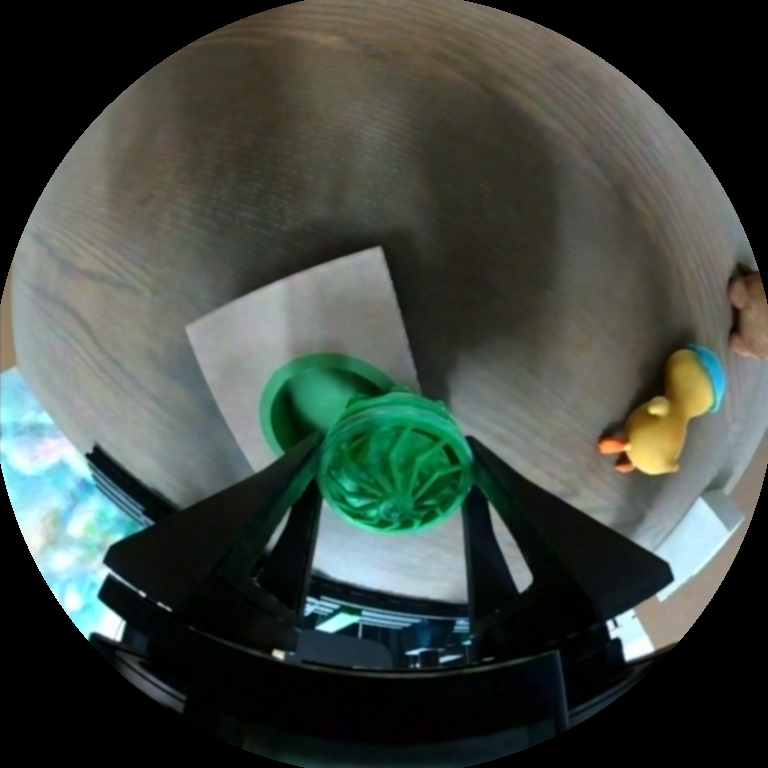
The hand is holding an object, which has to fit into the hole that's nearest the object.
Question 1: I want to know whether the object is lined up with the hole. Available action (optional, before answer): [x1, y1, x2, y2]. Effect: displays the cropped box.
[120, 160, 580, 620]
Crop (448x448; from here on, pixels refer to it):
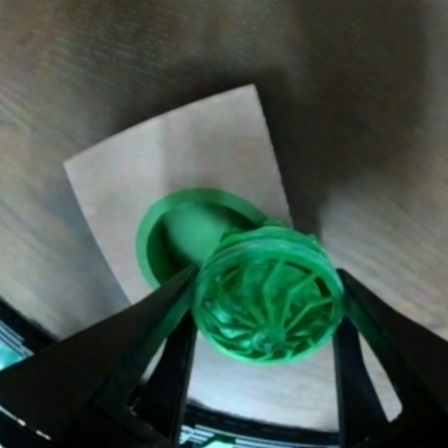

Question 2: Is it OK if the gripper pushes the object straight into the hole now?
No. Swing the object's back end 3.1 degrees farther from the camera, pivoting on its leading end. Shift the object 25 mm left. Then slide it straight in.
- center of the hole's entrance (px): x=206, y=263
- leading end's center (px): x=267, y=277
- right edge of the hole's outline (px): x=270, y=274
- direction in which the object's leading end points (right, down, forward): [0.03, -0.33, 0.94]
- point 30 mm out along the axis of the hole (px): x=187, y=314
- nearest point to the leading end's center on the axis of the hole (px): x=205, y=265
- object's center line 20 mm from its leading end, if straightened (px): x=267, y=311
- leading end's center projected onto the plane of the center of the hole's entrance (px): x=267, y=274
